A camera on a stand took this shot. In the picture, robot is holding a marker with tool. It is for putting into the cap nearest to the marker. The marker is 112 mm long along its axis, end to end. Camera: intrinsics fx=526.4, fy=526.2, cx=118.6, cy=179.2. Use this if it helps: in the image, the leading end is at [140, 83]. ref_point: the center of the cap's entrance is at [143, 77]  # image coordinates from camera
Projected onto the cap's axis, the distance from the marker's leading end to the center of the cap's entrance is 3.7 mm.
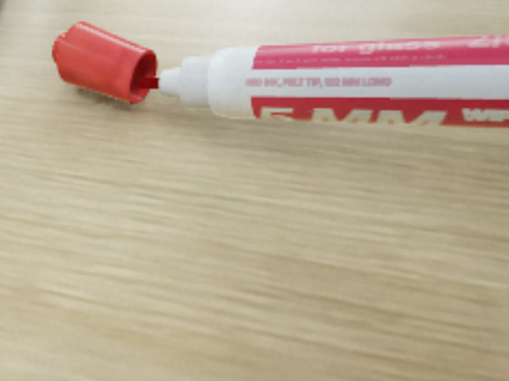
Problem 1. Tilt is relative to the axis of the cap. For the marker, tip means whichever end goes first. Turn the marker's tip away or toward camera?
toward

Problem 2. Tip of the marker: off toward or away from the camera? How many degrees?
Away, 2°

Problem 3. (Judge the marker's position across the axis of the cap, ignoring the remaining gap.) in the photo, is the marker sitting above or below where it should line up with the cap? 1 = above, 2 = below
2

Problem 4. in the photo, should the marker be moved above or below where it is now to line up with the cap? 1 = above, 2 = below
1

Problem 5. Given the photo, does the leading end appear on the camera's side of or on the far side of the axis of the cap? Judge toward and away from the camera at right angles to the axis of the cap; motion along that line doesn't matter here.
camera's side

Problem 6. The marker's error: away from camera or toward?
Toward the camera.
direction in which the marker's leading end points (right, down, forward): [-0.87, -0.09, 0.49]
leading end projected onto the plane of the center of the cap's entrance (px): [128, 79]
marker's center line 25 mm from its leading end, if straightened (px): [228, 116]
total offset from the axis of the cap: 8.0 mm
